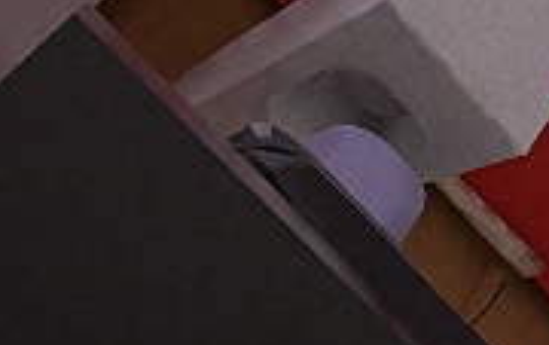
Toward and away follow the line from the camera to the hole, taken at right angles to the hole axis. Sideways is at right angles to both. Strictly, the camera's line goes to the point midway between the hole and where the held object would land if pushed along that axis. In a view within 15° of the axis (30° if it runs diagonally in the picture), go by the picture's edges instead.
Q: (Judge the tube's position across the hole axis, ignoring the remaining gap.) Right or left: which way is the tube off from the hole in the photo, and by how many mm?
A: Right, 5.8 mm
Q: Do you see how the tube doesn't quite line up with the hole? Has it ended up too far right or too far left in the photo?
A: It's ended up too far right.
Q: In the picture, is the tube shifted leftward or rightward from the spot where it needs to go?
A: It's shifted rightward.
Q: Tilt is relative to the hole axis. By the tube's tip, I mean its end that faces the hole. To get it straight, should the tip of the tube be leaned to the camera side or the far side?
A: Lean it 5° to the camera side.
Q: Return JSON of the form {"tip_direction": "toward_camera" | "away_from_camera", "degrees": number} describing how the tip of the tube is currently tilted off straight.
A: {"tip_direction": "away_from_camera", "degrees": 5}
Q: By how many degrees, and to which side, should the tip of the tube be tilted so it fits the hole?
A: 2° to the right
